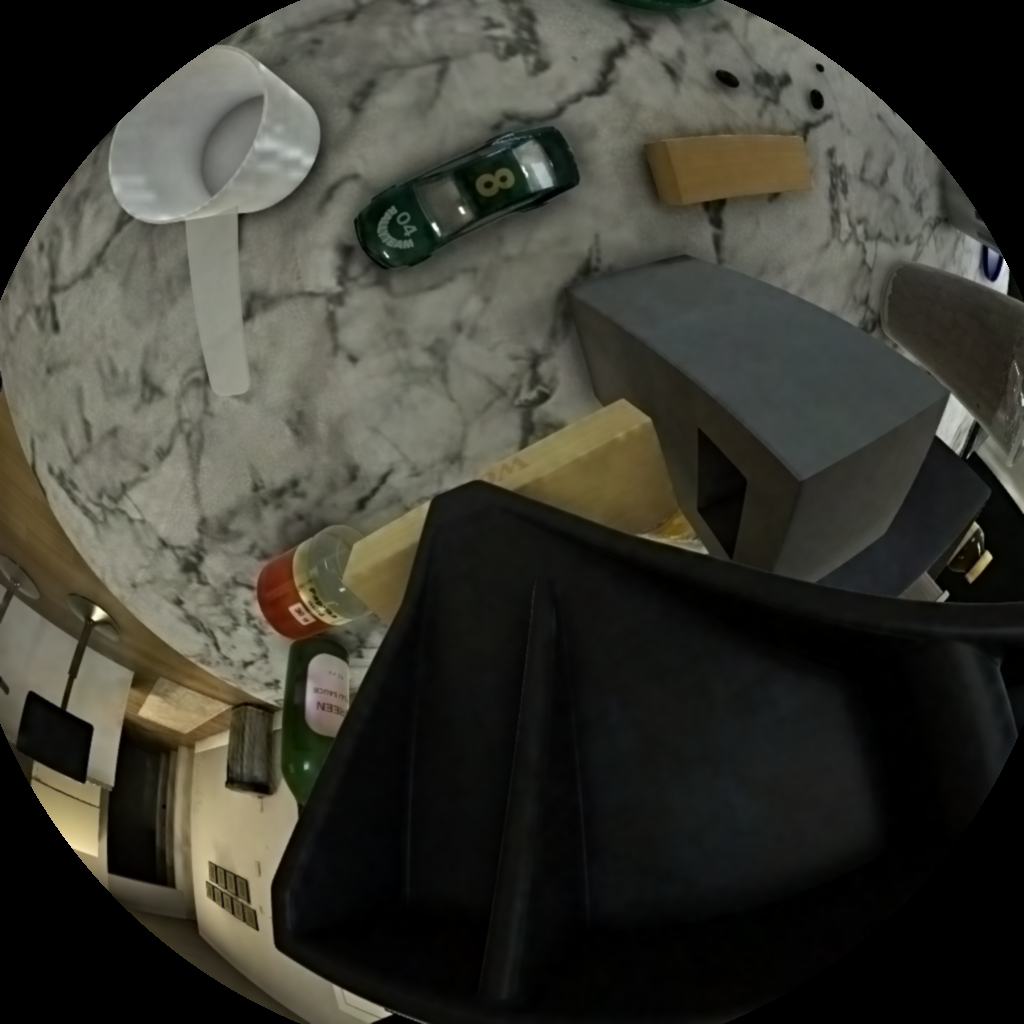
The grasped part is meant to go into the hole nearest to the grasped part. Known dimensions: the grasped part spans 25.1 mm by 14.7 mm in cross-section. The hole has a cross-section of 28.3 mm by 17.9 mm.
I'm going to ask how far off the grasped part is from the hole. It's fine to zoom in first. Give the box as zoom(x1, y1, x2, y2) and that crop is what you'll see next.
zoom(250, 110, 820, 680)
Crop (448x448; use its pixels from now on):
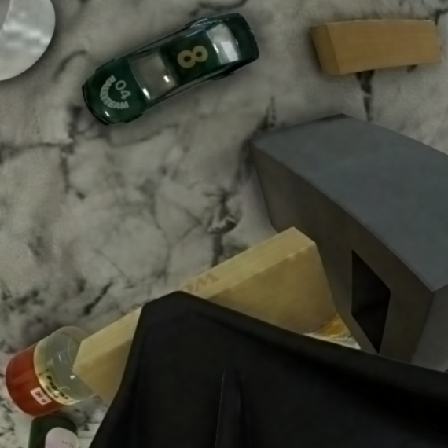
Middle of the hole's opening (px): [367, 304]
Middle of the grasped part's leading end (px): [316, 270]
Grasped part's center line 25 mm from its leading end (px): [239, 310]
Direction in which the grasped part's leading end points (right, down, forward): [0.88, -0.45, -0.15]
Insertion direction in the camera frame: [0.92, -0.38, -0.11]

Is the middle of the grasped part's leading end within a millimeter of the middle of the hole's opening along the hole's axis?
No
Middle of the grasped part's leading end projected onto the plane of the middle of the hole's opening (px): [346, 258]
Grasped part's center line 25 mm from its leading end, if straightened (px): [236, 304]

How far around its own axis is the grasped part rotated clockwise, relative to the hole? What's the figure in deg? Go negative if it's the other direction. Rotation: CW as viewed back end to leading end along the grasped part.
-13

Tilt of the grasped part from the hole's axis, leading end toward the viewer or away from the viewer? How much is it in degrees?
3° toward

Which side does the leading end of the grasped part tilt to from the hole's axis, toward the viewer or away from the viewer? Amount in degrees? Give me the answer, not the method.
3° toward

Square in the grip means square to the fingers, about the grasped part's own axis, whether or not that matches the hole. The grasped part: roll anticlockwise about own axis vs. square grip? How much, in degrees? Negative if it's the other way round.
12

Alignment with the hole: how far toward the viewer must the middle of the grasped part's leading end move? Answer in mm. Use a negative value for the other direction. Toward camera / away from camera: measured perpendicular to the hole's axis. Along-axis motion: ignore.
2

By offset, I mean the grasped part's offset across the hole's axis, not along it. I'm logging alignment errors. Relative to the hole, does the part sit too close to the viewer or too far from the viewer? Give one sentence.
It sits too far from the viewer.

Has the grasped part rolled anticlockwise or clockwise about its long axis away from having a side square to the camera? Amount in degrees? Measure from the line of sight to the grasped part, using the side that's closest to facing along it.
34° clockwise
